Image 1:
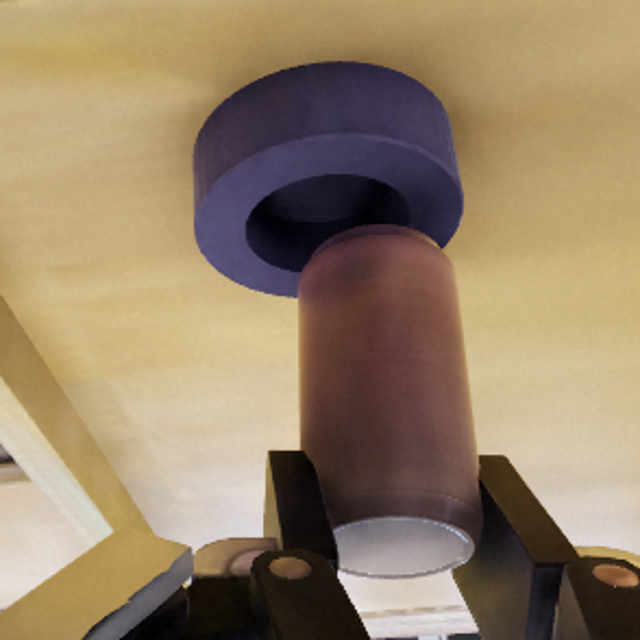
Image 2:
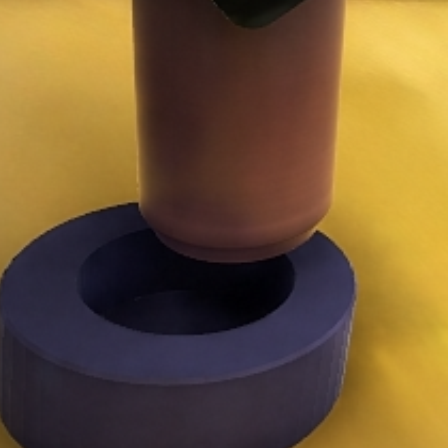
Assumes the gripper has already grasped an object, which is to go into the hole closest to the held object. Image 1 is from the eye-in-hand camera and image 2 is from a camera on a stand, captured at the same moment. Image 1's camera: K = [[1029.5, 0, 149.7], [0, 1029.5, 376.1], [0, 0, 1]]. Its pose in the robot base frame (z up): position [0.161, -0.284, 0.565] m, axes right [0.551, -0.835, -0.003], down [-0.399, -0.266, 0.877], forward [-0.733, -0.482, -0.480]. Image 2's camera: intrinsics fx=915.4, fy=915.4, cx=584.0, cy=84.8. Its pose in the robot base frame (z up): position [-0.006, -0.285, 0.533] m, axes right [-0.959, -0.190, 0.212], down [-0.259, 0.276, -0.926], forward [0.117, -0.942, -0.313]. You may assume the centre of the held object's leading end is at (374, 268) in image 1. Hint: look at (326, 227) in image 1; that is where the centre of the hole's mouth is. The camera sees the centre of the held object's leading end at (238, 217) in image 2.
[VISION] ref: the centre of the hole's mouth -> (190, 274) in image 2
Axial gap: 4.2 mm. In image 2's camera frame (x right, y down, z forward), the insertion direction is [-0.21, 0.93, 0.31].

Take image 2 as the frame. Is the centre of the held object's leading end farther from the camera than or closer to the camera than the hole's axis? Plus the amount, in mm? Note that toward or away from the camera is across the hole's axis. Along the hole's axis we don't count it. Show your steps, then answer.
Image 2: leading end at (238, 217), hole at (190, 274)
Image 1: leading end at (374, 268), hole at (326, 227)
Let g be the gap along the axis, d the offset away from image 2's camera, and s the offset to the right in image 2
s ≈ 5.8 mm
In image 2 it looks 8.6 mm out along the axis: 0.84 g + 0.54 d - 0.01 s = 8.6
In image 1 it looks 7.7 mm across the axis (right is positive): 0.96 d - 0.28 s = 7.7
Solving: g = 4.1 mm, d = 9.7 mm
=> 9.7 mm farther
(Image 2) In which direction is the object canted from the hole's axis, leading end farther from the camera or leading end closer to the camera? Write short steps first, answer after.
If it were straight, the object would be seen about 61° from end-on
It's seen about 57° from end-on
Its tail end leans 61 - 57 = 4° closer to the camera, so its leading end points farther from the camera
=> farther
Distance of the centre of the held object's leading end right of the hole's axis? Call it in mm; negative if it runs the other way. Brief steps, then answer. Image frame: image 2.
Leading end at (238, 217), hole at (190, 274)
Gap along the axis ≈ 4.2 mm
Pushed straight in, it lands at (236, 240)
Its miss has a component of 42.0 px right
Scale that way ≈ 7.25 px/mm
Offset = 42.0 / 7.25 = 5.8 mm
=> 5.8
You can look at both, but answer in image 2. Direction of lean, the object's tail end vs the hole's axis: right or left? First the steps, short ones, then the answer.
Leading end at (238, 217)
20 mm back along its center line: (241, 99)
If it were straight, that would be at (251, 96)
The difference has a component of 10.4 px left
At about 7.36 px/mm, that's 10.4 / 7.36 = 1.4 mm
Its tail end leans asin(1.4 / 20) = 4° that way, so its leading end points right
=> left
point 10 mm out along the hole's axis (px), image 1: (331, 274)
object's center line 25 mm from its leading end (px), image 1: (382, 386)
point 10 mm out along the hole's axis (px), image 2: (196, 212)
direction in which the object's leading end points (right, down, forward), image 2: [-0.17, 0.90, 0.40]
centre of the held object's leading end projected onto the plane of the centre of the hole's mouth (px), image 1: (372, 249)
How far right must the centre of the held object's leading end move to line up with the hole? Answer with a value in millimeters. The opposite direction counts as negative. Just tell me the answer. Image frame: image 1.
-7.5
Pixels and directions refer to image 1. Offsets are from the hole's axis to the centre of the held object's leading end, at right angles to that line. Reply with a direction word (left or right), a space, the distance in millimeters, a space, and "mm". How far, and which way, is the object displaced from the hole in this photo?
right 7.5 mm
